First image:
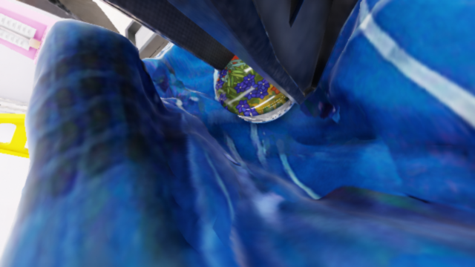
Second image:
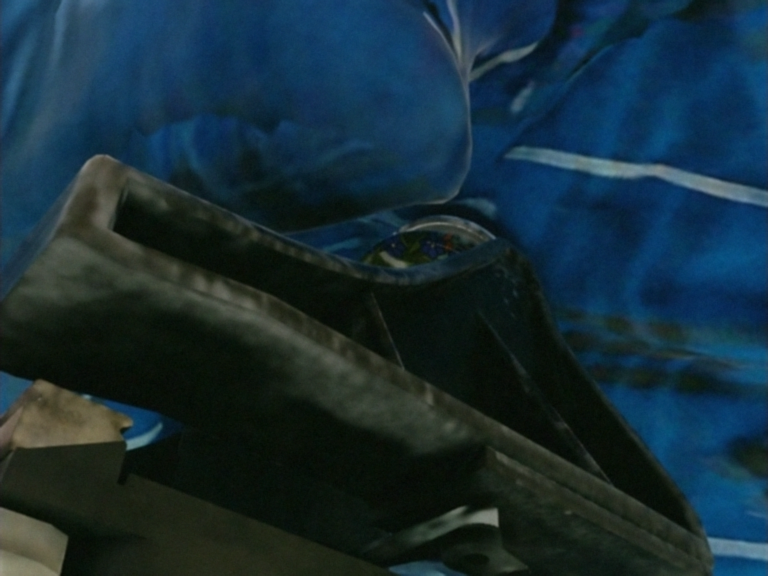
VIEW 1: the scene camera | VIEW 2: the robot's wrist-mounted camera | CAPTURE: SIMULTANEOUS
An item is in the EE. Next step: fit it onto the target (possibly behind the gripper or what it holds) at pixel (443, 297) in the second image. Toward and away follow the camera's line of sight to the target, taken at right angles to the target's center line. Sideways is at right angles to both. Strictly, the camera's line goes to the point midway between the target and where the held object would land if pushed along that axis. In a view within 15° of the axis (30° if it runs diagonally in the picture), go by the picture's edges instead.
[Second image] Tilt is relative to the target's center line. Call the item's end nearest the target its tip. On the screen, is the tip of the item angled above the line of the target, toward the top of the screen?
Yes
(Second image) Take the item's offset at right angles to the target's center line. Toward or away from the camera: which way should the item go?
Toward the camera
